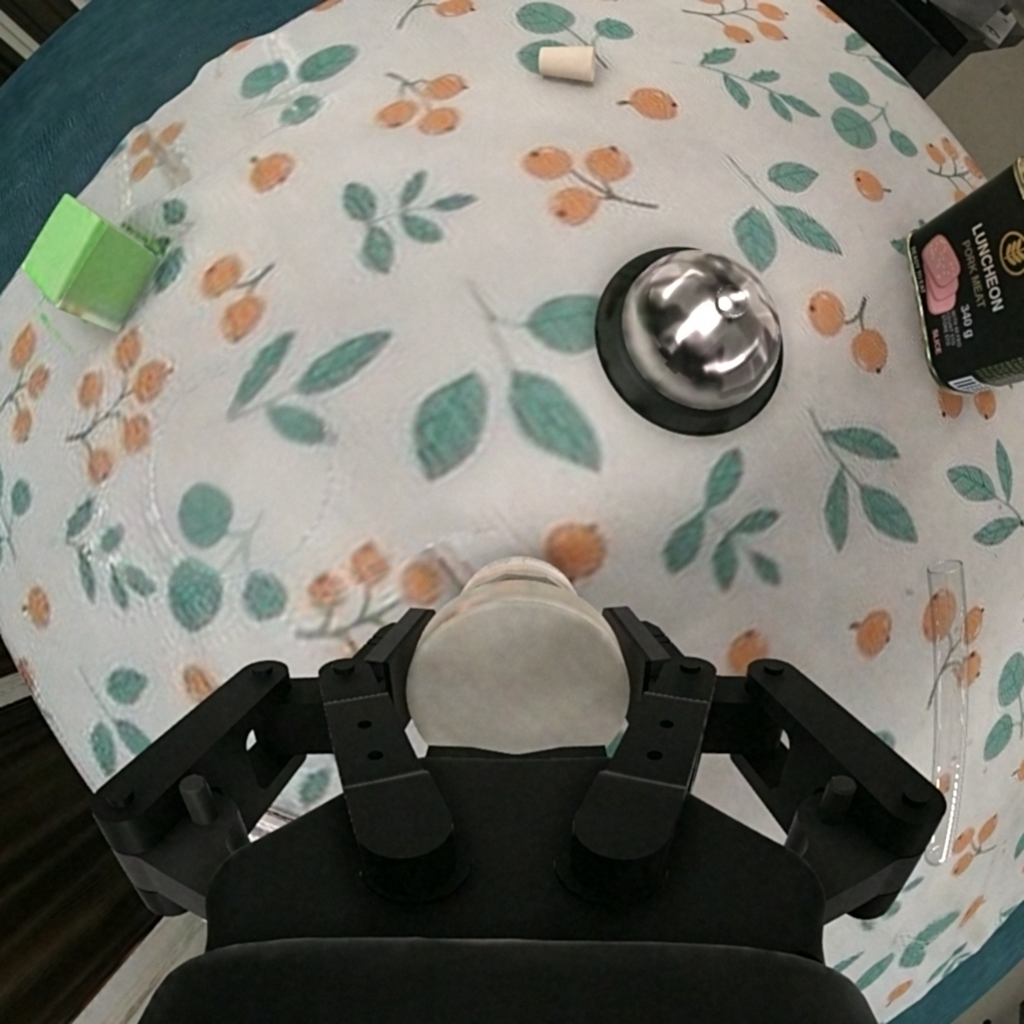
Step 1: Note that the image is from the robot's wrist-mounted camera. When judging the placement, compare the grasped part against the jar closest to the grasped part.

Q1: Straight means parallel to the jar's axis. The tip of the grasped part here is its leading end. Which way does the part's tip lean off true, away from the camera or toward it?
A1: Toward
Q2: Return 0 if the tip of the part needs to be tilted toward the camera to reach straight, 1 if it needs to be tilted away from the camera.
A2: 1
